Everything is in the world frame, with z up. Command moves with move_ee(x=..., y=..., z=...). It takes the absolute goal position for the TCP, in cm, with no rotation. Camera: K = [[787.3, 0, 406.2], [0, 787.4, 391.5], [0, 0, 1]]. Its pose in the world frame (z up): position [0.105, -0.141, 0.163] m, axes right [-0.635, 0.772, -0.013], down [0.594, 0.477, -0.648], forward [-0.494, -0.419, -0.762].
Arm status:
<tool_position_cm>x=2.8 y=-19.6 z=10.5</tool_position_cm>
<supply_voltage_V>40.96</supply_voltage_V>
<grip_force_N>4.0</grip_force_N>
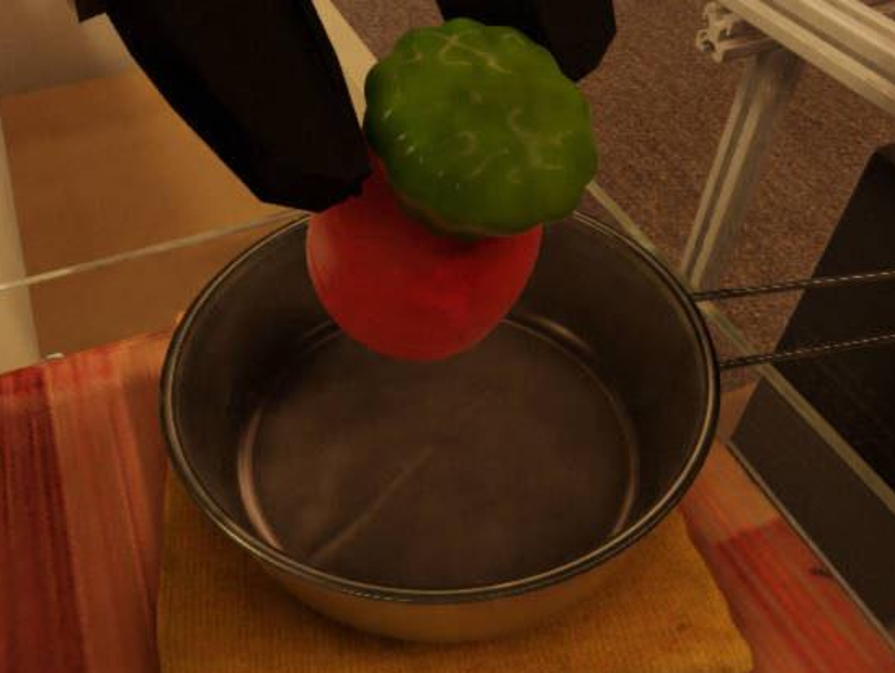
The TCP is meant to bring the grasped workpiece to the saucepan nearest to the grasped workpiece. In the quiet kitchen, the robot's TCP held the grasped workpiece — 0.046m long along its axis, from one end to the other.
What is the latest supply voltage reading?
40.96 V

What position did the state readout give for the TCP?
x=2.8 y=-19.6 z=10.5

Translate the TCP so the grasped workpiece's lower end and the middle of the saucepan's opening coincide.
move_ee(x=3.3, y=-18.6, z=9.4)
